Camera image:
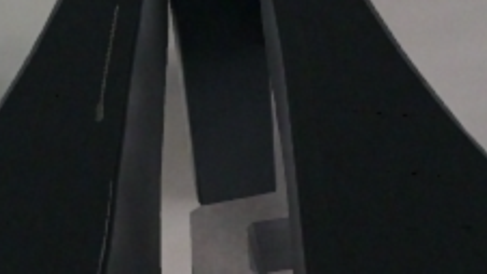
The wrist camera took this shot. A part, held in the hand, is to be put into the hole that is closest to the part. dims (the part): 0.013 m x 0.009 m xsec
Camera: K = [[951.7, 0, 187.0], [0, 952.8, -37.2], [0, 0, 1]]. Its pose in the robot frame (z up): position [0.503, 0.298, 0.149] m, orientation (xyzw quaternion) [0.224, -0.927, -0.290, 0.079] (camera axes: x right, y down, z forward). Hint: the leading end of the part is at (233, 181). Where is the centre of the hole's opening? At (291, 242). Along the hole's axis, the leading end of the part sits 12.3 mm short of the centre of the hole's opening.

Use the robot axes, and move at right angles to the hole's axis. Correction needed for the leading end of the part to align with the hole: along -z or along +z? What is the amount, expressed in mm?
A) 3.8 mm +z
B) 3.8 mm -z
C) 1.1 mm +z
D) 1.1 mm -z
A

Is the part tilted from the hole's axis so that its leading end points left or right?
left

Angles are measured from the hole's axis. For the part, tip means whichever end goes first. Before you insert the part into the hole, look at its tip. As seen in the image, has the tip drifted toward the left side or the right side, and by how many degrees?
The left side, 6 degrees

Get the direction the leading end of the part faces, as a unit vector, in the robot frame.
[-0.54, 0.84, -0.01]
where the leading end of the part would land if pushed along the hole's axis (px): (246, 230)
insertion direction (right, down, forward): [0.20, 0.80, 0.56]

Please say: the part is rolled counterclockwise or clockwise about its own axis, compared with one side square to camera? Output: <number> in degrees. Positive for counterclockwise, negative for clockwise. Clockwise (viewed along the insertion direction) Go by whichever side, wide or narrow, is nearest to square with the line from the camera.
8

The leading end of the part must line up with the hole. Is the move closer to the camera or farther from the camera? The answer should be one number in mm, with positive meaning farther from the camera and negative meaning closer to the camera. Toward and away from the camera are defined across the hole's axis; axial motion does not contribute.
-4.6

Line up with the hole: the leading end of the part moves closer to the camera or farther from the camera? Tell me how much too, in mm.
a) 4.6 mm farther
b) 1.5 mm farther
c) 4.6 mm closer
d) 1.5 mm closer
c

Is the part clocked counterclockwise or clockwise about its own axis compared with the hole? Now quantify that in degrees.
8° counterclockwise

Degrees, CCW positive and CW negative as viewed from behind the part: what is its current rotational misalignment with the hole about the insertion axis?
8°

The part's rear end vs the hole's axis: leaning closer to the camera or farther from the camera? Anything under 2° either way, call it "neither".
neither
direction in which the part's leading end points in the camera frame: [0.09, 0.81, 0.58]

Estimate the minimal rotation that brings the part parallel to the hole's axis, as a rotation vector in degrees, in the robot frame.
[1, 0, 7]
